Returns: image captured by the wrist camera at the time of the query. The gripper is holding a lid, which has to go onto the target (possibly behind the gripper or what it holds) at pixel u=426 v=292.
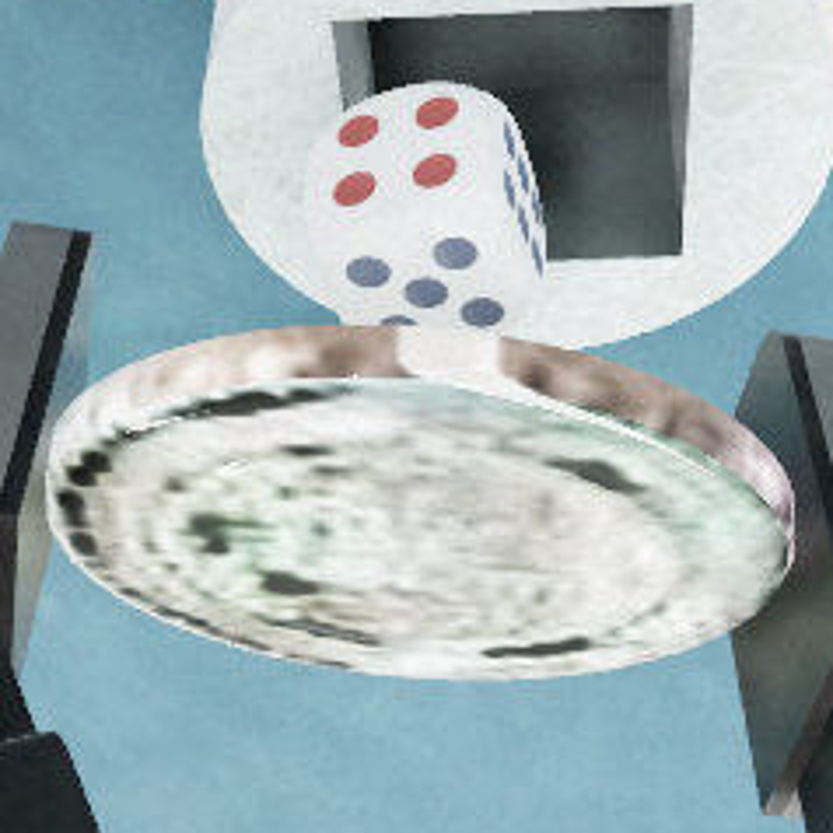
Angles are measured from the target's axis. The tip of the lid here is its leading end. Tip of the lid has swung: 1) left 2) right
2

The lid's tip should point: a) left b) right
a

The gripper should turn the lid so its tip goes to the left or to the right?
So the tip goes to the left.

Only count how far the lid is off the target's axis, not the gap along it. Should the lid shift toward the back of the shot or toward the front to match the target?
Toward the front

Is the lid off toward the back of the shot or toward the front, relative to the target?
Toward the back

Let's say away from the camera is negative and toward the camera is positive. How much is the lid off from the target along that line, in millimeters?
-5 mm

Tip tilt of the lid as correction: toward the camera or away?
As correction, the tip should be tilted 11° away from the camera.

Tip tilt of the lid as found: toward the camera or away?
As found, the tip is tilted 11° toward the camera.

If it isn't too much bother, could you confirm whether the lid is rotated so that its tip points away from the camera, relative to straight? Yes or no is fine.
No
